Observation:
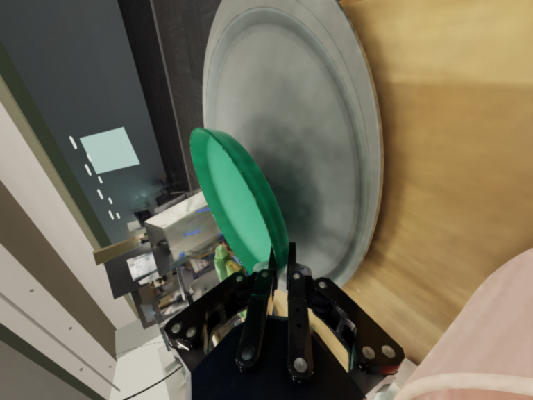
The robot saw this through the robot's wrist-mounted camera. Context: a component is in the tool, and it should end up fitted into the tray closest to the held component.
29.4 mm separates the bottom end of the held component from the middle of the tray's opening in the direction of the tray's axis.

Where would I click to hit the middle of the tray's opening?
(252, 178)
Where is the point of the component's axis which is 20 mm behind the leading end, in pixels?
(227, 211)
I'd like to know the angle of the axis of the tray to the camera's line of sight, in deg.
64 degrees
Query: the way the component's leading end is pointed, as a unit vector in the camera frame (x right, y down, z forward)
[0.81, -0.41, 0.42]
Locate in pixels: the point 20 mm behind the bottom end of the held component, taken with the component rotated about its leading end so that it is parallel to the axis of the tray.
(227, 209)
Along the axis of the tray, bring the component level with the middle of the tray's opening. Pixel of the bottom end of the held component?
(264, 196)
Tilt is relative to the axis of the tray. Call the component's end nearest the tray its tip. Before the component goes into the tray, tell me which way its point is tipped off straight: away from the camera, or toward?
Toward
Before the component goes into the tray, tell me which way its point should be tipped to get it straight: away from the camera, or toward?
Away
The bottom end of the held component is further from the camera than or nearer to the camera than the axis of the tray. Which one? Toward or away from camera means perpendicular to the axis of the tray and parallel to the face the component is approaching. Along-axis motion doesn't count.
Nearer
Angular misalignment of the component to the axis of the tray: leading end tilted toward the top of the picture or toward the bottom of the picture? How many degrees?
Up, 7 degrees
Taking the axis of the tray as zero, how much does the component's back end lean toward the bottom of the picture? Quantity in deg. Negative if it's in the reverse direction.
+7
